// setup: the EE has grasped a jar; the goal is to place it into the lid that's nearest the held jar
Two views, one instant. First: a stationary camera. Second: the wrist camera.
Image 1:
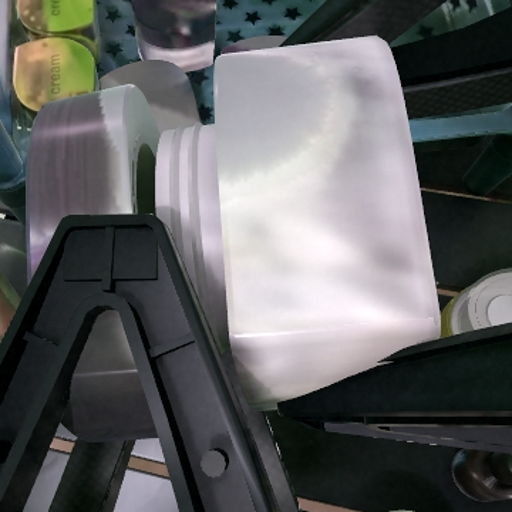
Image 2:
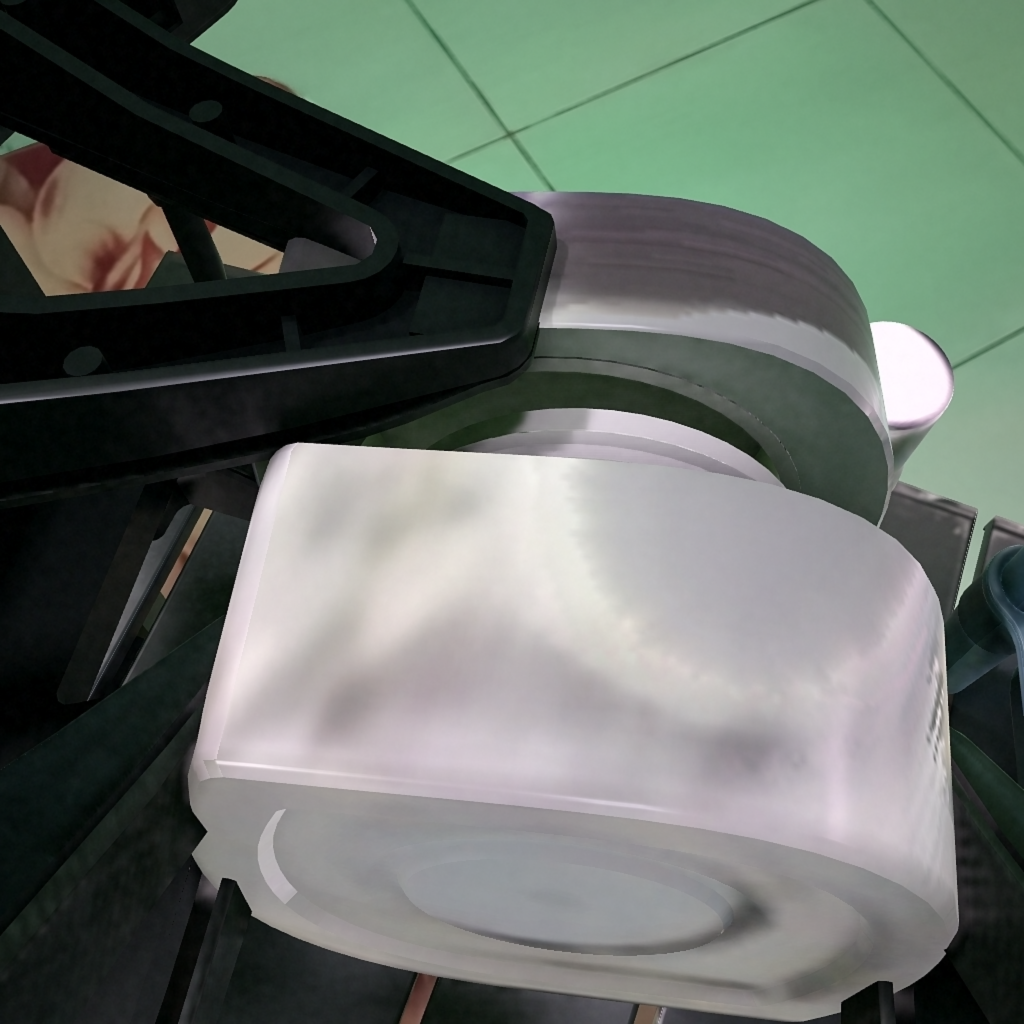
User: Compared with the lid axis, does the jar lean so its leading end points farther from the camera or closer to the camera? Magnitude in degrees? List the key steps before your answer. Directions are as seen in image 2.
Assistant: Leading end at [595, 538]
30 mm back along its center line: [559, 882]
If it were straight, that would be at [582, 887]
The difference has a component of 2.8 px closer to the camera
At about 3.73 px/mm, that's 2.8 / 3.73 = 0.8 mm
Its tail end leans asin(0.8 / 30) = 2° that way, so its leading end points farther from the camera
So: 2° farther
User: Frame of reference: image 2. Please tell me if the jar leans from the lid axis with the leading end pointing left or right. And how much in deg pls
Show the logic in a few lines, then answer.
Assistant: Leading end at [595, 538]
30 mm back along its center line: [559, 882]
If it were straight, that would be at [582, 887]
The difference has a component of 23.1 px left
At about 13.7 px/mm, that's 23.1 / 13.7 = 1.7 mm
Its tail end leans asin(1.7 / 30) = 3° that way, so its leading end points right
So: 3° right
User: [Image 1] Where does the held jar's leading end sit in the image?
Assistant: [179, 240]
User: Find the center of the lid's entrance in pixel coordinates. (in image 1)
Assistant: [164, 259]
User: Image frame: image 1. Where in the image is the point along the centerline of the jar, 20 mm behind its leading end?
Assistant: [306, 228]
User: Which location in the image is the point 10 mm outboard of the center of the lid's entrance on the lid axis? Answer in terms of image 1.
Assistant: [226, 250]
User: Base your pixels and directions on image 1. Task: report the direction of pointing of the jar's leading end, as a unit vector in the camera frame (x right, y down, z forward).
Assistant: [-0.97, 0.10, 0.23]
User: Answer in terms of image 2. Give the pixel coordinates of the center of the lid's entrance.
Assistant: [563, 511]
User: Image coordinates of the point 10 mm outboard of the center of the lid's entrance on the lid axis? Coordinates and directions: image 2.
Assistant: [558, 611]
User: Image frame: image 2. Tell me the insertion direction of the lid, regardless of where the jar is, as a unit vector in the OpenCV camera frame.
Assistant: [0.07, -0.84, 0.54]
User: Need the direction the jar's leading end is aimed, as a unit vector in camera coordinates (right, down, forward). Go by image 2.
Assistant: [0.13, -0.82, 0.56]
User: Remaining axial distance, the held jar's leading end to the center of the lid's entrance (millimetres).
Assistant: 2.6 mm
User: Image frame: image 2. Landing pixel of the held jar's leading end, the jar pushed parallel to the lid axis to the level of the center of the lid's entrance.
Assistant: [596, 513]
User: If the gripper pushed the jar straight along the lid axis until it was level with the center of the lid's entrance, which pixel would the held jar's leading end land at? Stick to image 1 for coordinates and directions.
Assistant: [163, 242]
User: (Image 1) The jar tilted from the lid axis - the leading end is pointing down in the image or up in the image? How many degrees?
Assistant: 3° up
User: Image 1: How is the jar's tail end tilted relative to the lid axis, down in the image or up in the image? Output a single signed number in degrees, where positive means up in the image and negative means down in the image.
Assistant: -3
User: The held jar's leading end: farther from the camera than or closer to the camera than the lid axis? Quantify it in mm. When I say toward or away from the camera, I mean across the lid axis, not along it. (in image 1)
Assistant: 1.1 mm farther
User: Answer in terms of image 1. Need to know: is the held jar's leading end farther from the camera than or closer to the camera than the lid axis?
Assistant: Farther
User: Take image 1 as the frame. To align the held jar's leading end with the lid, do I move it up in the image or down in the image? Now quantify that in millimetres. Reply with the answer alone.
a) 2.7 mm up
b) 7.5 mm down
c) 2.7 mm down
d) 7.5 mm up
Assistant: c
